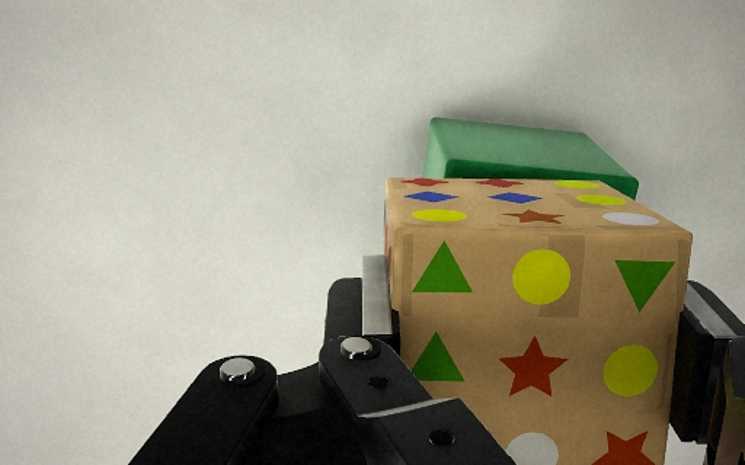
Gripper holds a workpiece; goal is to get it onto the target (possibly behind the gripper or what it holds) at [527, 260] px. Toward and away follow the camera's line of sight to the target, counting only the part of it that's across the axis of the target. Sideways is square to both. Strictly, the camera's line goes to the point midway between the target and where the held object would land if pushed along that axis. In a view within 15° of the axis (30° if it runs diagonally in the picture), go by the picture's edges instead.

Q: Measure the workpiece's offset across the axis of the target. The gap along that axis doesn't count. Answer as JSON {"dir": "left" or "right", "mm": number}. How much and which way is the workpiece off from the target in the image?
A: {"dir": "left", "mm": 11.6}
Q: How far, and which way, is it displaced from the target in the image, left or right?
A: 11.6 mm left
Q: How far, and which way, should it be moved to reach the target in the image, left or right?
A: 11.6 mm right
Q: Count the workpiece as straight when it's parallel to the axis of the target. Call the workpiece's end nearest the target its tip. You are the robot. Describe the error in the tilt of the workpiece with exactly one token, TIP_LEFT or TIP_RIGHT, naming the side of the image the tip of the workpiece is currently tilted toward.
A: TIP_LEFT
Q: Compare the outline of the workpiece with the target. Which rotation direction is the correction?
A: Clockwise
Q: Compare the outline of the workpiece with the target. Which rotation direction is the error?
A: Counterclockwise
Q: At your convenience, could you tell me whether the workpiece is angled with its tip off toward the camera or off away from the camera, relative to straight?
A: Away
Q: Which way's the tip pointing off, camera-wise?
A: Away from the camera.
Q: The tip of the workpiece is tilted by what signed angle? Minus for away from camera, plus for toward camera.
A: -7.4°
